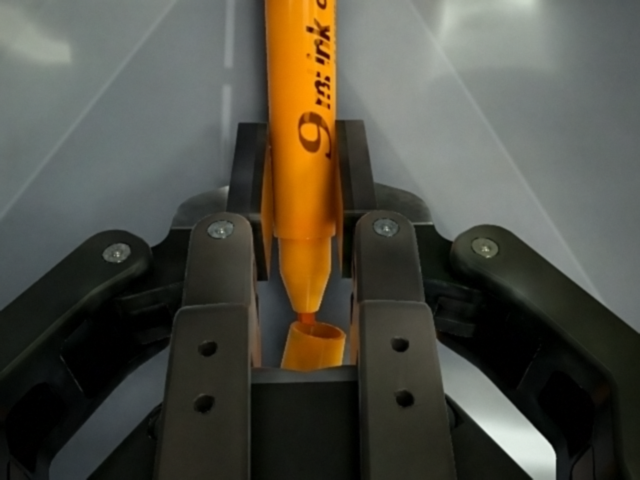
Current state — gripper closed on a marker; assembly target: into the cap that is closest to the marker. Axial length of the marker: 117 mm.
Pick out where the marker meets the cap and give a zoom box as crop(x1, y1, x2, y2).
crop(220, 200, 360, 340)
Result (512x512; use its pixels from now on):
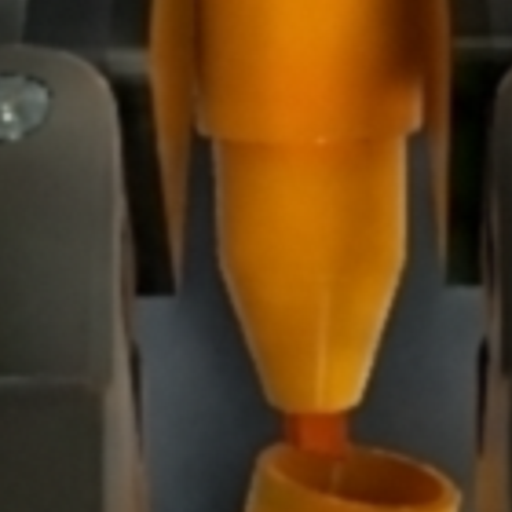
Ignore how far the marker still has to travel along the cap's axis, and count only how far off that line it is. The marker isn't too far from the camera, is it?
No, it isn't.
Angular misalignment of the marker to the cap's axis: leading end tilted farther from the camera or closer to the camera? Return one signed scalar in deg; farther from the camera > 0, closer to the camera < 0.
+1.4
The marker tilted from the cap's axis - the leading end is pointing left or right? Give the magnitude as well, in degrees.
right, 11.2°
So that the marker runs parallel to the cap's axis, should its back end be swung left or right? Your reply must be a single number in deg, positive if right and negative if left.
+11.2
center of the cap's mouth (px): (358, 474)
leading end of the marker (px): (321, 463)
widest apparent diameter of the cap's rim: 175 px
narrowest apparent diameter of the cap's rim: 52 px
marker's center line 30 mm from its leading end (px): (314, 74)
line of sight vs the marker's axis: 71.9°
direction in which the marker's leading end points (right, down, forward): [0.01, 0.99, 0.15]
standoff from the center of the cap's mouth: 1.1 mm
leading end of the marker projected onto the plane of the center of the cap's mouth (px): (319, 476)
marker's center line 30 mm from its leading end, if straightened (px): (393, 80)
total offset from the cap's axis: 3.9 mm
